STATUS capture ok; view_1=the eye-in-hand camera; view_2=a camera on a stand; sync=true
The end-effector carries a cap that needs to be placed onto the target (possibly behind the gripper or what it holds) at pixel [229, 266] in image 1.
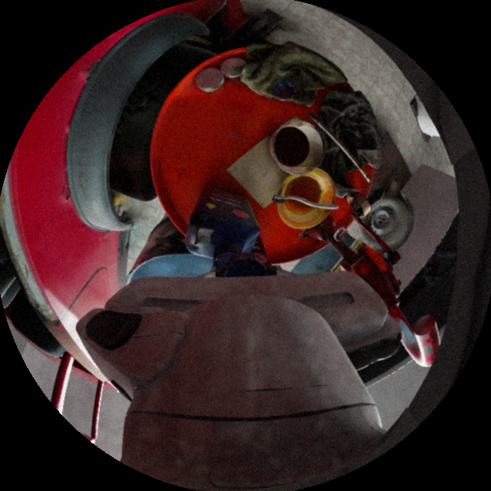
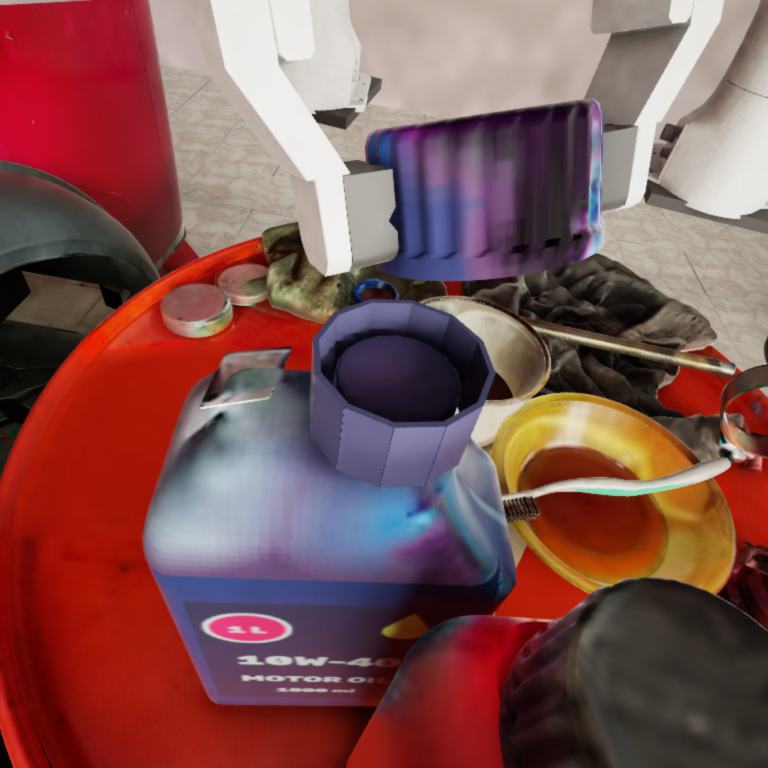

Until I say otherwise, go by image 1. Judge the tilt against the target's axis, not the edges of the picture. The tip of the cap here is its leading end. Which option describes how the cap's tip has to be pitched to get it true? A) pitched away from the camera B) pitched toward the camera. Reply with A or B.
B
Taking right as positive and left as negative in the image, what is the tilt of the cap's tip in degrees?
4°
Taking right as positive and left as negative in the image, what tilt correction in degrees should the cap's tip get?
-4°
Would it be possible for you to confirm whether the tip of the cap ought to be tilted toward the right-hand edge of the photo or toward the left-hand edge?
It ought to be tilted toward the left-hand edge.
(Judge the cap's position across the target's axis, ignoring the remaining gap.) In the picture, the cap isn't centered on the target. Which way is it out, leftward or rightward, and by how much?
Rightward, 19.0 mm
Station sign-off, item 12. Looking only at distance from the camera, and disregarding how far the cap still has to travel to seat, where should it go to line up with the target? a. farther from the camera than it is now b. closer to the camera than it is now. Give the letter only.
a
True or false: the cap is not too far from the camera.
True
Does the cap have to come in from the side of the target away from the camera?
No
